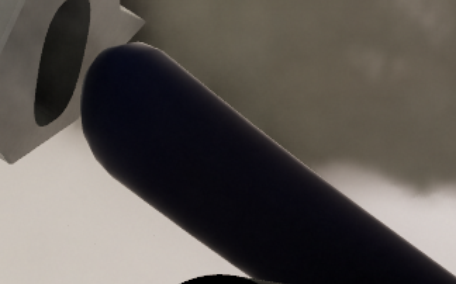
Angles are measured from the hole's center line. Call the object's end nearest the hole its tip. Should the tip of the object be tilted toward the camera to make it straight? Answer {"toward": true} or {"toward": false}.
{"toward": true}
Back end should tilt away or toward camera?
away
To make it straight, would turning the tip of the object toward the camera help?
Yes
